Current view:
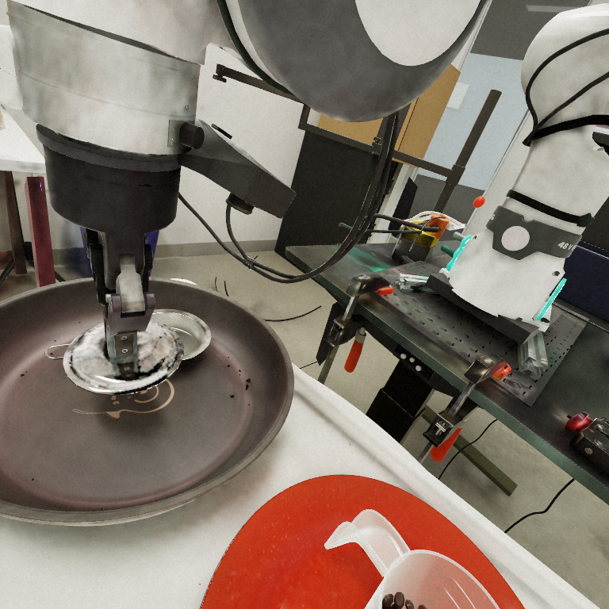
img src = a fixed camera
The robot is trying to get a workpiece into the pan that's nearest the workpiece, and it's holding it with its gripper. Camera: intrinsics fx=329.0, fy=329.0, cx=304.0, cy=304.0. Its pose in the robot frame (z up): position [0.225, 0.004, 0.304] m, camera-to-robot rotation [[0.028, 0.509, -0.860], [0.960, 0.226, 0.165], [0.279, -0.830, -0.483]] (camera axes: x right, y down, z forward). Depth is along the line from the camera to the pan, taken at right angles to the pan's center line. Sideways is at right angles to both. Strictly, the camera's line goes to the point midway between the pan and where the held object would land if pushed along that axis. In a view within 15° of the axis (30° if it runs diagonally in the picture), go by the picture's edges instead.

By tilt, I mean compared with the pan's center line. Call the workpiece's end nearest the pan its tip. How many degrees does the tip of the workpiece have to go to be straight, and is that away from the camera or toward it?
4°, toward the camera

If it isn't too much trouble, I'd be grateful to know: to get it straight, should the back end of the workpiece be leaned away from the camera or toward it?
Away

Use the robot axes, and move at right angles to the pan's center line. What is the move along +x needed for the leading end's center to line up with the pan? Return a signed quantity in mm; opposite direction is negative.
-18.2

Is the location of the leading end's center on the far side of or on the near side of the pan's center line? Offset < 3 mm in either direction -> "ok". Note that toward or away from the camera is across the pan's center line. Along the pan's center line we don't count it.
near side

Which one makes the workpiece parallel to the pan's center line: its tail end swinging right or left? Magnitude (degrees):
right, 4°

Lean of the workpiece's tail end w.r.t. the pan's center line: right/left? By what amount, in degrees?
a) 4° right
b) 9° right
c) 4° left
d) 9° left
c

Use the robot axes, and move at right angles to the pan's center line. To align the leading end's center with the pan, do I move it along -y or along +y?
+y

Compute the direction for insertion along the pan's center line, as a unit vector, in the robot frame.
[0.00, 0.00, -1.00]

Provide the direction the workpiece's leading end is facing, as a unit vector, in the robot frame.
[-0.09, 0.04, -1.00]

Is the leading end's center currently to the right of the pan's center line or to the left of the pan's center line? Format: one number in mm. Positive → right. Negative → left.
-13.6

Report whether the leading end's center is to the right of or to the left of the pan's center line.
left

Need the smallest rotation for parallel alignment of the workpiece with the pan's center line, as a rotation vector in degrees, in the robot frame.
[-2, -5, 0]
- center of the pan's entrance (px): (143, 353)
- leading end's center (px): (127, 352)
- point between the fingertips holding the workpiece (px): (120, 346)
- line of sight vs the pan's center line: 49°
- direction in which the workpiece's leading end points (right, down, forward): [-0.24, 0.79, 0.56]
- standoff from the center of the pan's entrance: 13.7 mm
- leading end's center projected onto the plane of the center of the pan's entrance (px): (127, 363)
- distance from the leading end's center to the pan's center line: 19.8 mm
